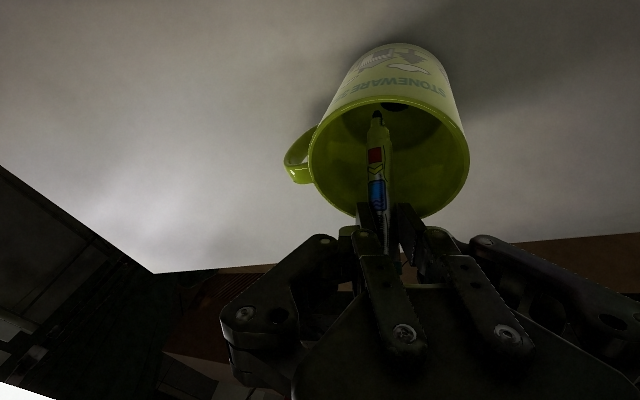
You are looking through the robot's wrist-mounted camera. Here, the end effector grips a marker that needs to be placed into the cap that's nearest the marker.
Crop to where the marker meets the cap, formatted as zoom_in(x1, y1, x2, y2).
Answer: zoom_in(310, 60, 410, 160)
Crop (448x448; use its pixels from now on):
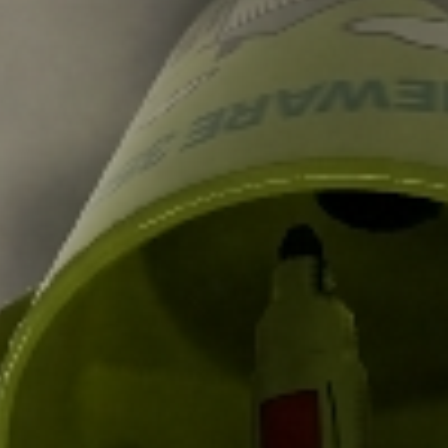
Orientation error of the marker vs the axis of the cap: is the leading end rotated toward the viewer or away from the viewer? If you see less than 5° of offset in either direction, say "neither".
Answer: neither
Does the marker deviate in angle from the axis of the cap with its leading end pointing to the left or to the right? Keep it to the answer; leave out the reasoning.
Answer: Left
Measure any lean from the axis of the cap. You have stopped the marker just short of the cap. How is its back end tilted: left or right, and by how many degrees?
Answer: Right, 15.4°
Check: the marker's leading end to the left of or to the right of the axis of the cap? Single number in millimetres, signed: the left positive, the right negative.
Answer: 10
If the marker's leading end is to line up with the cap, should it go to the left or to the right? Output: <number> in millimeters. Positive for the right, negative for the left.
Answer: 10
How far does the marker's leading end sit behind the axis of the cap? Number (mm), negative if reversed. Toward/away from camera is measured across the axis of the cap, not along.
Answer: 3
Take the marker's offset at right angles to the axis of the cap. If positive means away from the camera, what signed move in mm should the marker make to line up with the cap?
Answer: -3 mm
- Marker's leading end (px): (299, 227)
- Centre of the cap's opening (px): (374, 199)
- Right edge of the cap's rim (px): (425, 208)
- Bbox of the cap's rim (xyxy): [323, 169, 426, 227]
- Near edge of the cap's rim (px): (383, 170)
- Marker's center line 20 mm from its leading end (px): (305, 348)
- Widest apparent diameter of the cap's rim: 103 px
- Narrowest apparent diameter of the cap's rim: 57 px
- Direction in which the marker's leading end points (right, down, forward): [0.00, -0.98, 0.22]
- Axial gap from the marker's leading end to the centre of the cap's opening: 5 mm
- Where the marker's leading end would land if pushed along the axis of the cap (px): (306, 198)
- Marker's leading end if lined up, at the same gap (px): (367, 228)
